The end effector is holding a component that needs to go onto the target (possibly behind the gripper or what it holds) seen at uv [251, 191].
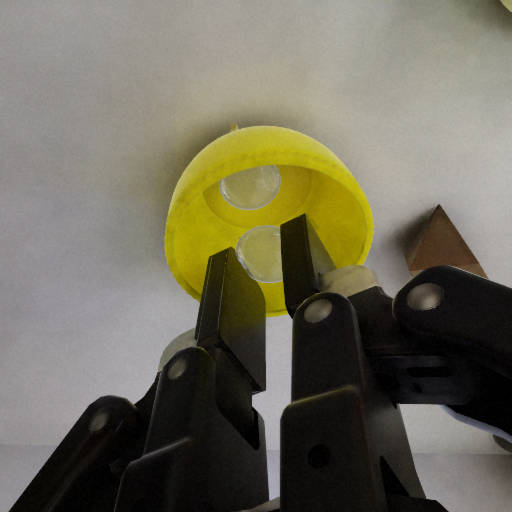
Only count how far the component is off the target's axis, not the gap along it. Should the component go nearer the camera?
Yes

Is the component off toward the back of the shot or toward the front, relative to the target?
Toward the back

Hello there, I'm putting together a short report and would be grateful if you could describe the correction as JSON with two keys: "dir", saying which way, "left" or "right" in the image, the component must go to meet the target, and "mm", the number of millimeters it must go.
{"dir": "left", "mm": 1.5}

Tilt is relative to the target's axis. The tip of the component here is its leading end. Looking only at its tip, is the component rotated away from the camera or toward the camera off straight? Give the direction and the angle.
Away from the camera, 3.1°

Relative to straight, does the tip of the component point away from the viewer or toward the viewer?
away

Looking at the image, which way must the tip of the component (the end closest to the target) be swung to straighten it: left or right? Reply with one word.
left
